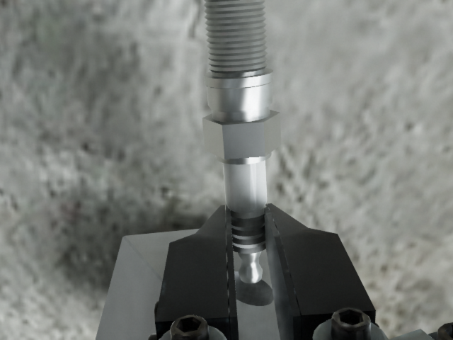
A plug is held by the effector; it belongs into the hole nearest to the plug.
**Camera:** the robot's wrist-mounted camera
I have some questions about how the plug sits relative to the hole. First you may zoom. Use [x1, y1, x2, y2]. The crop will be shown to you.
[120, 50, 390, 320]
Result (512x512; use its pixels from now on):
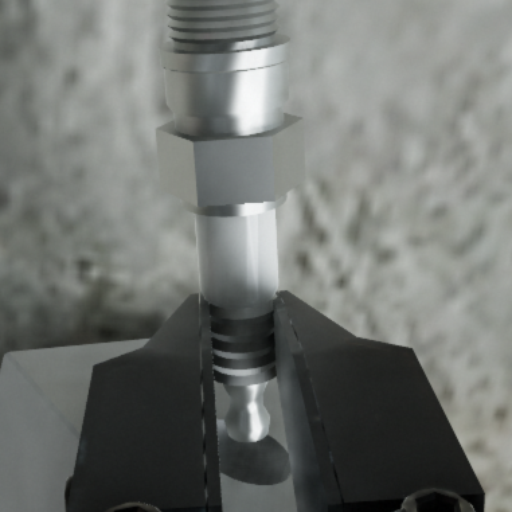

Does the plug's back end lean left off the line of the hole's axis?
yes

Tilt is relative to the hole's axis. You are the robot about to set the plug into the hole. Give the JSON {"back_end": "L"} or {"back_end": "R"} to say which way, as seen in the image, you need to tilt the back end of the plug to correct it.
{"back_end": "R"}

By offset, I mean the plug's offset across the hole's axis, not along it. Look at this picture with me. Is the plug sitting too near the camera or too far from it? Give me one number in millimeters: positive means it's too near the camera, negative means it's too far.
+0.7 mm

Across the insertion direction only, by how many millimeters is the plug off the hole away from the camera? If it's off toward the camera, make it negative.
-0.7 mm

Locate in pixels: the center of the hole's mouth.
[242, 451]

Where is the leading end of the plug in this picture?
[248, 431]

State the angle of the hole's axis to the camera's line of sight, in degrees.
59

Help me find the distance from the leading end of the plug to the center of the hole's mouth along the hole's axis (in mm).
3.6

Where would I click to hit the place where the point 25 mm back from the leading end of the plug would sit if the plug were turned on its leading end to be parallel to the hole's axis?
[307, 273]

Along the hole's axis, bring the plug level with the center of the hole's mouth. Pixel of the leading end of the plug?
[240, 452]
